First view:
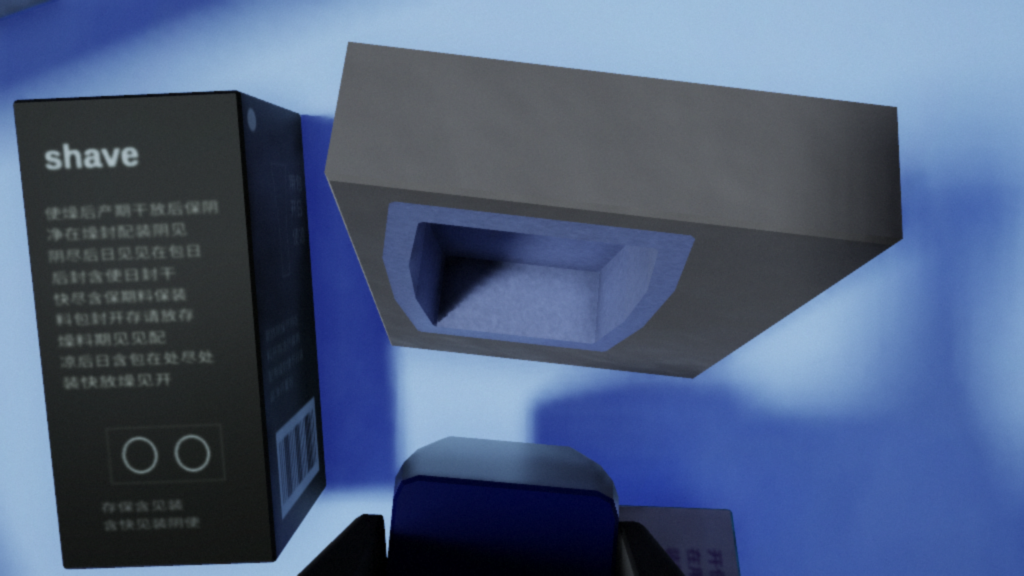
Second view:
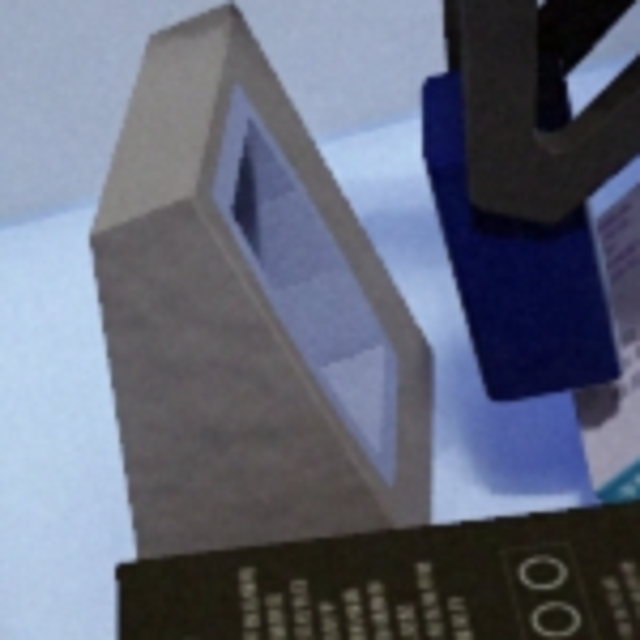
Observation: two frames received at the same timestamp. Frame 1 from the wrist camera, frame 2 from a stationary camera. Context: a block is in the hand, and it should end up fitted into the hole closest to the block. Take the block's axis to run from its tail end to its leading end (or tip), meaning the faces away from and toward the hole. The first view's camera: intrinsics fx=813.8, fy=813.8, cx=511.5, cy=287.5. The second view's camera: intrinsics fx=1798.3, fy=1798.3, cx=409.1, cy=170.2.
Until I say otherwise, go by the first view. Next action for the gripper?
Swing the block's tail end 12° closer to the camera, pivoting on its leading end. Twist it 2° clockwise, as seen from its tail end. Shift the block 2 mm closer to the camera. Then push it straight in.
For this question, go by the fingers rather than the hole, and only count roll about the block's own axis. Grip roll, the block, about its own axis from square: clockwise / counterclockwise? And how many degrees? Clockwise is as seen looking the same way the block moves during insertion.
1° clockwise
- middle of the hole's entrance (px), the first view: (523, 295)
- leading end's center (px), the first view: (509, 457)
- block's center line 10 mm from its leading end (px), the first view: (503, 526)
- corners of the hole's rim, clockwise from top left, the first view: (399, 219), (677, 250), (605, 345), (421, 324)
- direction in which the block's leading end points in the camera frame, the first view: [0.09, -0.99, 0.09]
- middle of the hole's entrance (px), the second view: (314, 285)
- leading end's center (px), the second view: (453, 243)
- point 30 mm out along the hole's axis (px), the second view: (477, 224)
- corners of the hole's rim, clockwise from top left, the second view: (250, 108), (385, 340), (379, 465), (229, 220)
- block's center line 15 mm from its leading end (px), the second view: (542, 226)
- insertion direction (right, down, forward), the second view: [-0.91, 0.35, 0.23]
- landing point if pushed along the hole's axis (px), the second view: (319, 293)
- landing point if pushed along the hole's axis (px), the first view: (524, 298)
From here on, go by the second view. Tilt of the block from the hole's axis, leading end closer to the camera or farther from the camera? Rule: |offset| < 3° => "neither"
closer
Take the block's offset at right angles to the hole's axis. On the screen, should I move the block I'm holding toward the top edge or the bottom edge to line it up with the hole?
top
